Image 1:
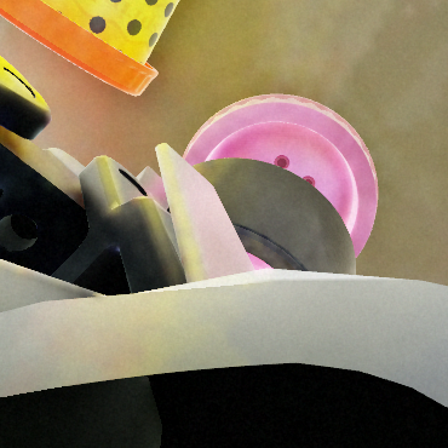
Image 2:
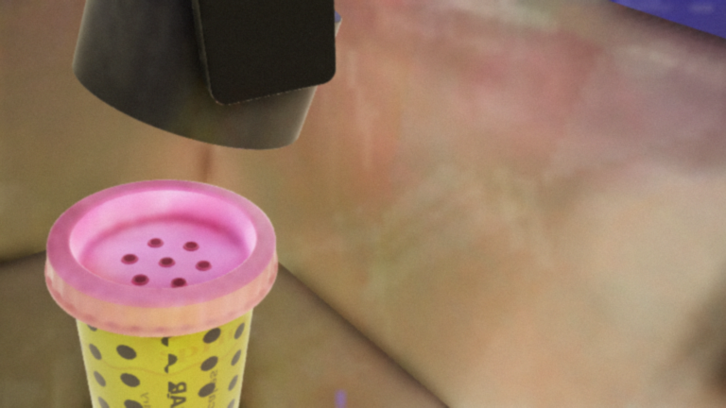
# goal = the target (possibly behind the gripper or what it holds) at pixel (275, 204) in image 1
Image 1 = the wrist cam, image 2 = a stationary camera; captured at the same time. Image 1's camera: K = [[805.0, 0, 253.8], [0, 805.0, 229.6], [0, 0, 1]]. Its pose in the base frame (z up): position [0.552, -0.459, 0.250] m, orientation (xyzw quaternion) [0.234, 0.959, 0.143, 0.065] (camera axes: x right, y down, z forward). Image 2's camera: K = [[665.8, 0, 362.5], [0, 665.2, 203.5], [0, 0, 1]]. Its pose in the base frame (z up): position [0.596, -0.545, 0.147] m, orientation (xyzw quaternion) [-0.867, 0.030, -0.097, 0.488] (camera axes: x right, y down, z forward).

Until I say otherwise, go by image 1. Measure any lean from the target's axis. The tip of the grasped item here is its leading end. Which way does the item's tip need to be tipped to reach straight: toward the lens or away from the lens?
Away from the lens, by 12°.
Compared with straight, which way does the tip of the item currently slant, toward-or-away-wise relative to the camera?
Toward the camera
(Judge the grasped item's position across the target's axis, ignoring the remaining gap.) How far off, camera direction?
3 mm too far from the camera.
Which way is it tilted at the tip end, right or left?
right
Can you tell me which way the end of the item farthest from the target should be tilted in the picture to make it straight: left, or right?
Right
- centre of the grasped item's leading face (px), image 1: x=246, y=257
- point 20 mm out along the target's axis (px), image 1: x=272, y=228
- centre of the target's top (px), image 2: x=166, y=231
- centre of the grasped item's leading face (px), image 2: x=191, y=98
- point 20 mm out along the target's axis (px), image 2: x=165, y=152
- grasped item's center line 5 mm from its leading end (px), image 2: x=198, y=75
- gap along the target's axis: 33 mm
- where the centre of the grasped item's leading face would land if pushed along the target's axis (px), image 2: x=190, y=232
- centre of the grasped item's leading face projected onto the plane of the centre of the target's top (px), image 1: x=255, y=212
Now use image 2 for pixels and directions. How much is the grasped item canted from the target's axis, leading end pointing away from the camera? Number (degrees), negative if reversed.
-3
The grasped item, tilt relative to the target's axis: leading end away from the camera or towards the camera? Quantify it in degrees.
3° towards
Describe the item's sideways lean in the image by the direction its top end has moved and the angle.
Right, 15°
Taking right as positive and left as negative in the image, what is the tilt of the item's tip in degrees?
-15°
